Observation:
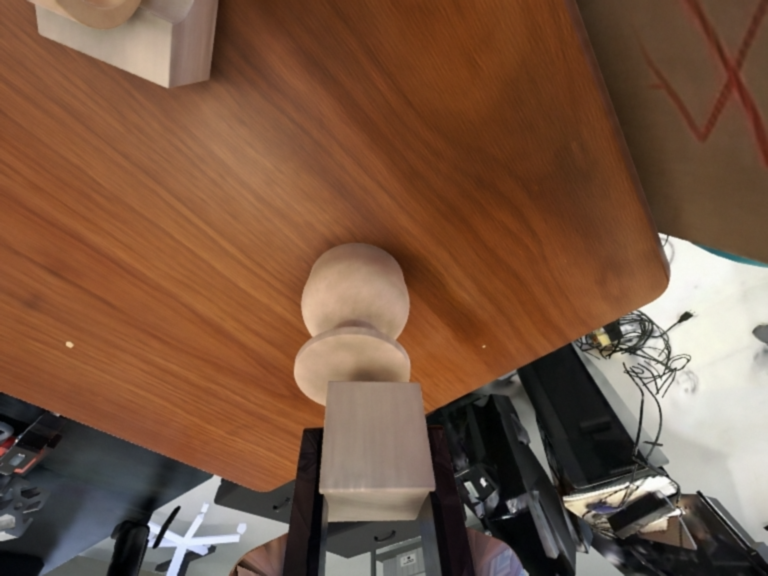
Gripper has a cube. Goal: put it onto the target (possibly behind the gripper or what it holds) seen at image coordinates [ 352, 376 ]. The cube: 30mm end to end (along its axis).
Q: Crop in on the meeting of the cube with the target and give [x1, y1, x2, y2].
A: [170, 270, 440, 540]
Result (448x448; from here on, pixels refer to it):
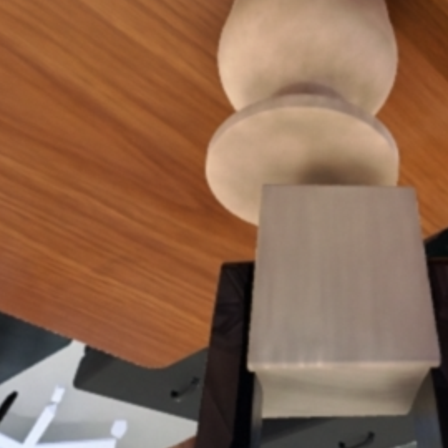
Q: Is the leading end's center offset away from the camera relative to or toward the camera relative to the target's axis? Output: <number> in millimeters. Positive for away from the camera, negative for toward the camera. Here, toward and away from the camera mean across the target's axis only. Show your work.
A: Leading end at (332, 222), target at (303, 177)
Gap along the axis ≈ 9.4 mm
Pushed straight on, it lands at (332, 183)
Its miss has a component of 6.4 px away from the camera
Scale that way ≈ 3.05 px/mm
Offset = 6.4 / 3.05 = 2.1 mm
Final answer: +2.1
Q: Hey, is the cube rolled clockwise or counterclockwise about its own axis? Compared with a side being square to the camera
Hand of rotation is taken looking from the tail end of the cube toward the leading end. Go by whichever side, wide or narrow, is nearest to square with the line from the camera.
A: clockwise
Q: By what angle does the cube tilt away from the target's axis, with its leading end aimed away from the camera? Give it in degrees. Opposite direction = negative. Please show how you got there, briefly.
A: If it were straight, the cube would be seen about 55° from end-on
It's seen about 62° from end-on
Its tail end leans 62 - 55 = 7° away from the camera, so its leading end points toward the camera
Final answer: -7
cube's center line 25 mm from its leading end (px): (334, 362)
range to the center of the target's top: 12.0 cm
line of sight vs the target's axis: 51°
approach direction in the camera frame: [-0.04, -0.58, 0.81]
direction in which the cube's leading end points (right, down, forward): [-0.04, -0.68, 0.73]
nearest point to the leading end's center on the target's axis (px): (301, 215)
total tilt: 7°
